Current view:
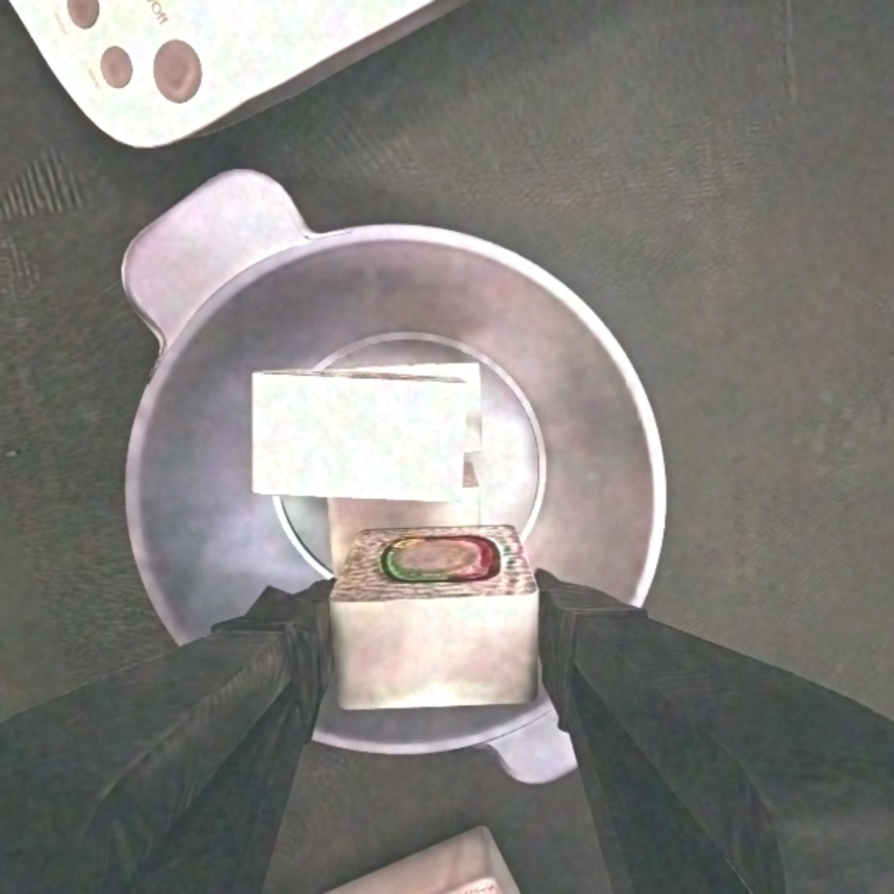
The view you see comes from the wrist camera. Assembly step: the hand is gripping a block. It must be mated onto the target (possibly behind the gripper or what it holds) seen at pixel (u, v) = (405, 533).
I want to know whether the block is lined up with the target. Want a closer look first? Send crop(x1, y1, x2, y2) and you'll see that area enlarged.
crop(180, 370, 610, 800)
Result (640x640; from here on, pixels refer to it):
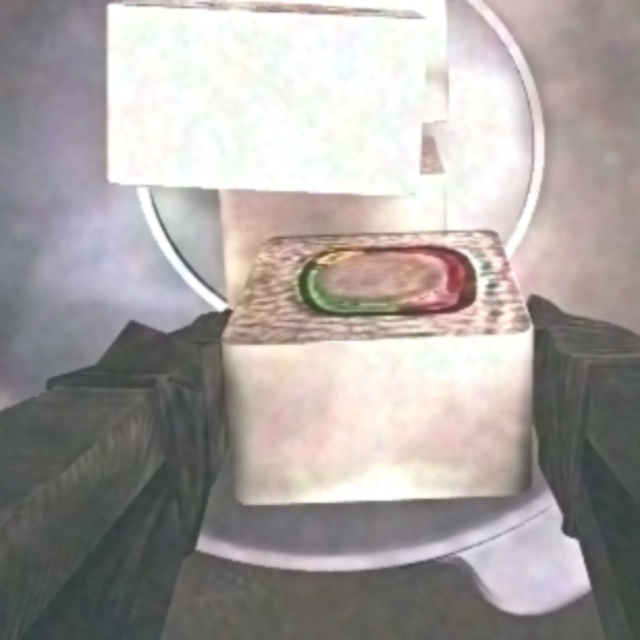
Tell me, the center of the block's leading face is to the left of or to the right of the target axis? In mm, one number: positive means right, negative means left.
+8
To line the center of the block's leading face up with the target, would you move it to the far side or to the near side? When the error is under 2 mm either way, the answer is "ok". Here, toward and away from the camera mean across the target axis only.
Near side
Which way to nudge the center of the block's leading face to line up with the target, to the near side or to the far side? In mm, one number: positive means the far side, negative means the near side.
-8
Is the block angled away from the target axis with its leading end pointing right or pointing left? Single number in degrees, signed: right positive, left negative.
+1
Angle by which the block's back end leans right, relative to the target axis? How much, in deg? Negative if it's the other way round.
-1
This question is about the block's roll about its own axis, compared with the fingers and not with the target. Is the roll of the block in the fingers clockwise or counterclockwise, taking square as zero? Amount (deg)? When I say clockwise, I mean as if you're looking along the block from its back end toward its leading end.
Counterclockwise, 1°
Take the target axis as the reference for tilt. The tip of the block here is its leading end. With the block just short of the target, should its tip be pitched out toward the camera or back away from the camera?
Back away from the camera
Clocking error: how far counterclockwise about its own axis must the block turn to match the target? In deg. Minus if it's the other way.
+1
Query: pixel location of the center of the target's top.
(335, 243)
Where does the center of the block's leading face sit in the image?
(384, 293)
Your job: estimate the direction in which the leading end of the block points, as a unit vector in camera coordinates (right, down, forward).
[-0.01, -0.21, 0.98]
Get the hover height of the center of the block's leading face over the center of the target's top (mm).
2 mm
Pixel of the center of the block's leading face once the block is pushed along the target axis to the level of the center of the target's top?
(383, 288)
